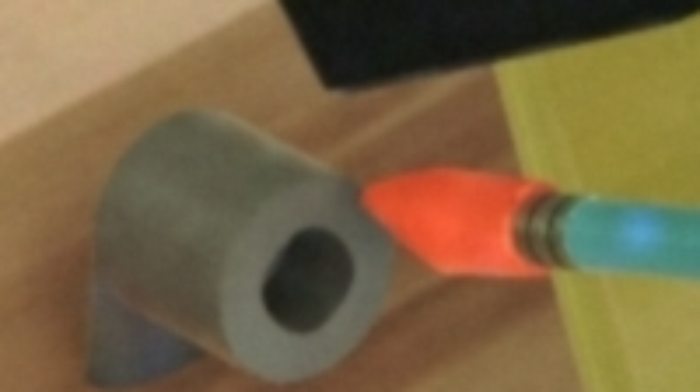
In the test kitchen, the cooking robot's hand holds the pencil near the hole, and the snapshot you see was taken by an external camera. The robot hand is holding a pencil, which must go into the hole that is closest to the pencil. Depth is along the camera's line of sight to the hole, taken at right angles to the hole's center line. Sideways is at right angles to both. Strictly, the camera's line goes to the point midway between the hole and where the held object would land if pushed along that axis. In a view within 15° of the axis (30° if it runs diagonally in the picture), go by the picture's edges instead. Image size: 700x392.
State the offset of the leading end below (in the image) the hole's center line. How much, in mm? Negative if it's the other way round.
-10.0
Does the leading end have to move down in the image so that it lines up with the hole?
Yes
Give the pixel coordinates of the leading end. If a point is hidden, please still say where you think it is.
[388, 215]
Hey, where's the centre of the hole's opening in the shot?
[308, 280]
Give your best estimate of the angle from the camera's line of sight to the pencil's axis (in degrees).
41.8
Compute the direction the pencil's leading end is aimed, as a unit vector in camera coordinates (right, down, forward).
[-0.61, -0.06, 0.79]
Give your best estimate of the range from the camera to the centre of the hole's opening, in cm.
84.2 cm
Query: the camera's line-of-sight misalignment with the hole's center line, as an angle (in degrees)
43.4
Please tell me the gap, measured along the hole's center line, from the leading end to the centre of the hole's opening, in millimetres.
6.3
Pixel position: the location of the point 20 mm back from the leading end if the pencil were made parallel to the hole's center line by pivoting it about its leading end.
[508, 278]
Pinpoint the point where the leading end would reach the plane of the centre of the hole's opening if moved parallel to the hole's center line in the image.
[351, 195]
